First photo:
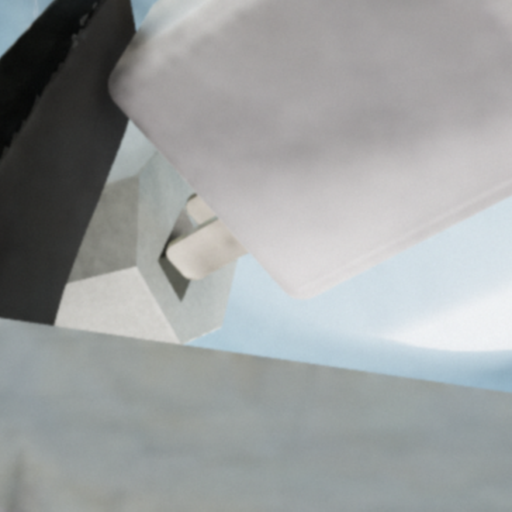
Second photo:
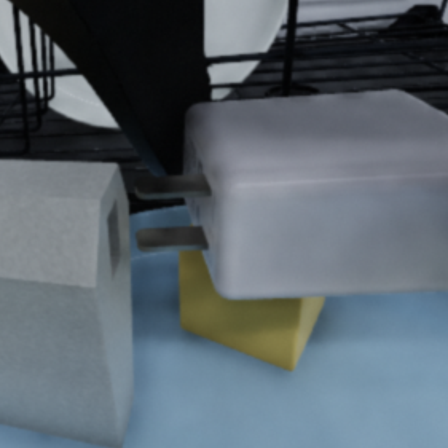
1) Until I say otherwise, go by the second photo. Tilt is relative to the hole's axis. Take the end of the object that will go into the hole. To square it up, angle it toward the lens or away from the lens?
Away from the lens
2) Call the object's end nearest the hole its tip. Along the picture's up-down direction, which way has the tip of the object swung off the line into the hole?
Downward
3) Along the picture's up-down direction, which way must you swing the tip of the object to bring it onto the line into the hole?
Upward
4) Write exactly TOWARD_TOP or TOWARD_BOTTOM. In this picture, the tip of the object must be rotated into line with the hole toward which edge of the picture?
TOWARD_TOP
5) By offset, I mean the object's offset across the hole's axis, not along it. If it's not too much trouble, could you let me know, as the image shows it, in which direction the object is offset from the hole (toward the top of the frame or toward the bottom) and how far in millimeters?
Toward the top of the frame, 5.3 mm
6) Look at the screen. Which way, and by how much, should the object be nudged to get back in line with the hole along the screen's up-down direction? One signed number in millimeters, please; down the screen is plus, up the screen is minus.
+5.3 mm
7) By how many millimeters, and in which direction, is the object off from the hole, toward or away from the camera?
1.5 mm away from the camera
